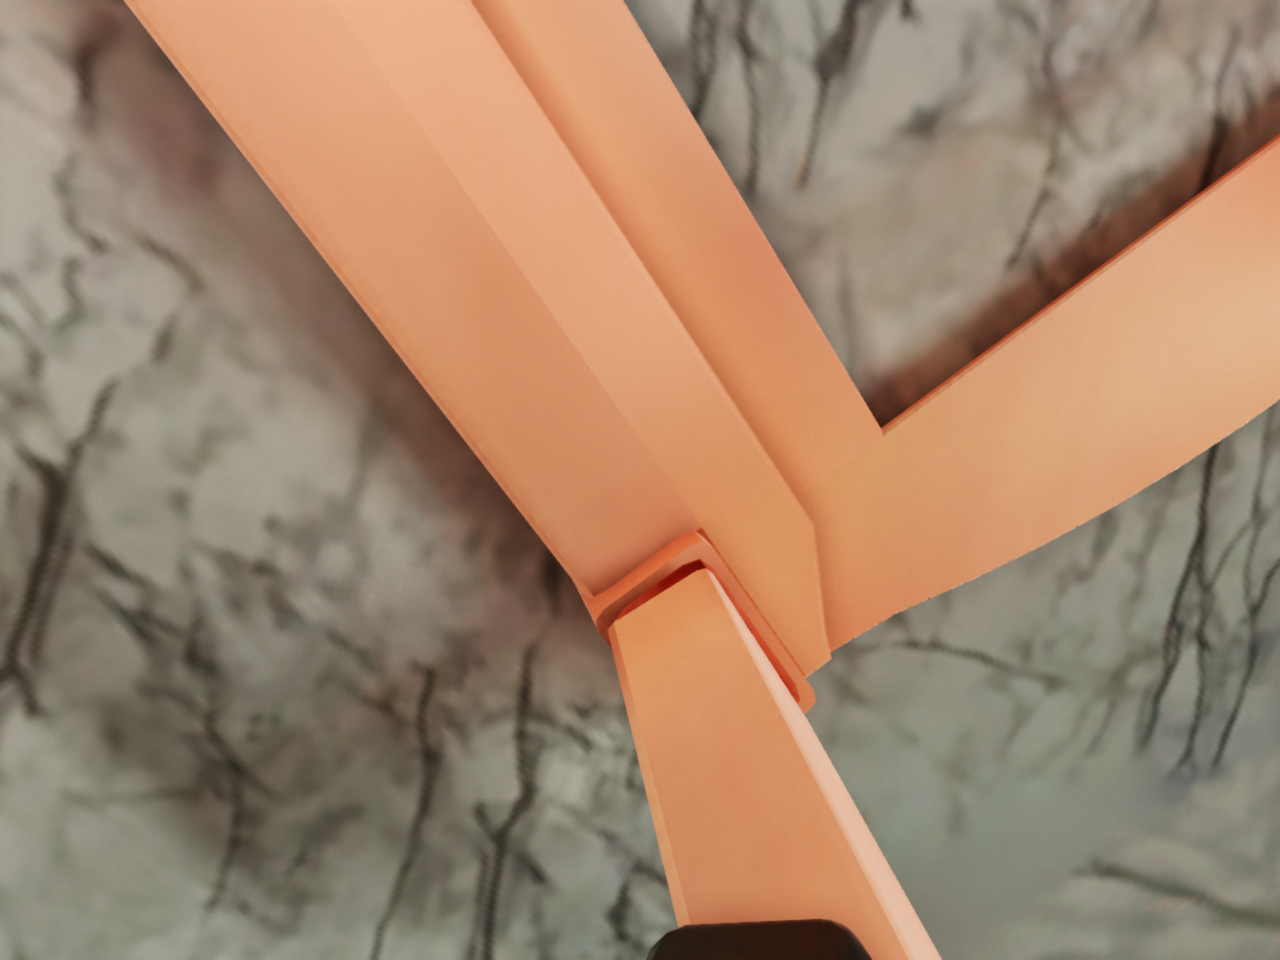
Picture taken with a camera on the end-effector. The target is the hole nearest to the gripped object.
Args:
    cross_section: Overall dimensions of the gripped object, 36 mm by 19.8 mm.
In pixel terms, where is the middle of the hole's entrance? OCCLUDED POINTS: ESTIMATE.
[710, 662]

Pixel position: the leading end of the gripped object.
[710, 680]

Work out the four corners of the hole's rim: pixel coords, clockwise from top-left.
[604, 621], [701, 549], [808, 700], [718, 767]

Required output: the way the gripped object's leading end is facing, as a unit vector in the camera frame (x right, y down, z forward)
[-0.12, -0.27, 0.96]

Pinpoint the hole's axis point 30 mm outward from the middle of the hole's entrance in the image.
[768, 746]

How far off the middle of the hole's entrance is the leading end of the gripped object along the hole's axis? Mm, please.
9.0 mm

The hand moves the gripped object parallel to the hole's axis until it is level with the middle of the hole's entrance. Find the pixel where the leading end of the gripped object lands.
[695, 657]

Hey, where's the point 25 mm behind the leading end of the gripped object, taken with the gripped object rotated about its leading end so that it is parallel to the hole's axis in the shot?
[761, 754]

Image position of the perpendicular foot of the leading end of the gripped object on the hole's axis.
[725, 684]

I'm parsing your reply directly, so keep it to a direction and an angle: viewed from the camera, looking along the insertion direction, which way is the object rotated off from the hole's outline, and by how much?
clockwise 2.4°

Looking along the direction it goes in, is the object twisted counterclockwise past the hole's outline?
No.

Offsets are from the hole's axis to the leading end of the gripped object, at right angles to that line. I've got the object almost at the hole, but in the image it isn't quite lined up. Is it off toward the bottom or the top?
top

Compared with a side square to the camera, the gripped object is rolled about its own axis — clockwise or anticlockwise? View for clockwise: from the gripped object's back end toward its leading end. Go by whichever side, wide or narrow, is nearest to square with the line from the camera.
anticlockwise

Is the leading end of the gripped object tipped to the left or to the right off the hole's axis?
right

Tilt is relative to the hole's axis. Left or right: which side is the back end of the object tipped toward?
Left

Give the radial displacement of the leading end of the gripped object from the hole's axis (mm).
2.8
